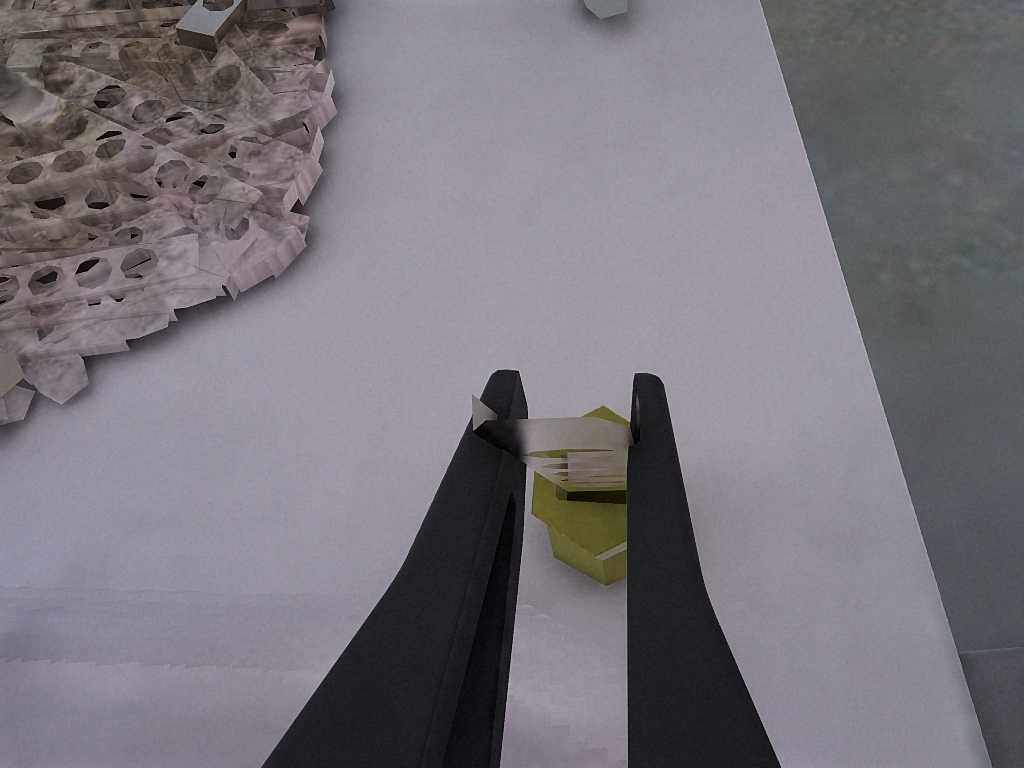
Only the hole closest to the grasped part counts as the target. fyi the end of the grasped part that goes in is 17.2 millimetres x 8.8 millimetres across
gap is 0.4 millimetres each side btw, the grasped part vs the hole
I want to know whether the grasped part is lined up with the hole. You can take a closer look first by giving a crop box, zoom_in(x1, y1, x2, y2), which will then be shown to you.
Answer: zoom_in(530, 400, 700, 570)
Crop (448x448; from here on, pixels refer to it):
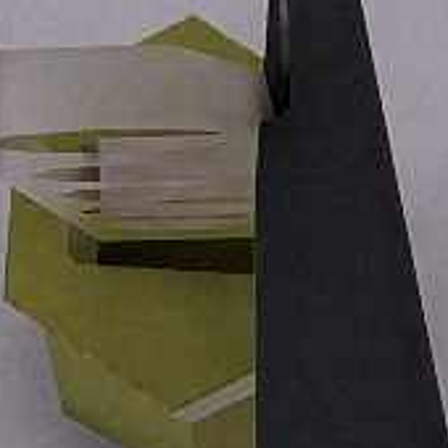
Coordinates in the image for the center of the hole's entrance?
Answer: [182, 210]
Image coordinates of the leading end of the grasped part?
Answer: [202, 187]
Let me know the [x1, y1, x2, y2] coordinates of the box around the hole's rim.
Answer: [65, 144, 298, 277]
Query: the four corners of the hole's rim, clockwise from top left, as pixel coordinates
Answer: [73, 144], [298, 157], [292, 277], [65, 263]
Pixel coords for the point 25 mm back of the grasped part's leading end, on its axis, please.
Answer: [182, 150]
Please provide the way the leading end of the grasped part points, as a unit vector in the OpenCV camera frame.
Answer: [0.14, 0.18, 0.97]
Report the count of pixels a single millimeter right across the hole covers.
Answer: 12.6
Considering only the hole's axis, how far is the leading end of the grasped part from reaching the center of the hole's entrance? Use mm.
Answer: Can't tell exactly when looking along the axis: probably 0 to 11 mm. A side view would help.
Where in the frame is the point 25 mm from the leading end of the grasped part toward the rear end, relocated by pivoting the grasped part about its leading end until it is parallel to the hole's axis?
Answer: [186, 146]
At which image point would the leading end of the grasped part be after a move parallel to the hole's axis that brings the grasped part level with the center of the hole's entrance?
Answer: [207, 199]
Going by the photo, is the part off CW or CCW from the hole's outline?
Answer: It's off 5° CCW.
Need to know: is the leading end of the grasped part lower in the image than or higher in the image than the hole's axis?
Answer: higher
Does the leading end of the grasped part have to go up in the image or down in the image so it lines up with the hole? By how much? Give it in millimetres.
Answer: 0.9 mm down
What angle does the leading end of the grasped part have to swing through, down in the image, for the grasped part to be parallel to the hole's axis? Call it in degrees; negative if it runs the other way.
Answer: 1
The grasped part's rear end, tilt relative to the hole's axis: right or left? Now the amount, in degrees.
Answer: 1° left
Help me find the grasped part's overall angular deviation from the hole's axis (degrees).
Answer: 1
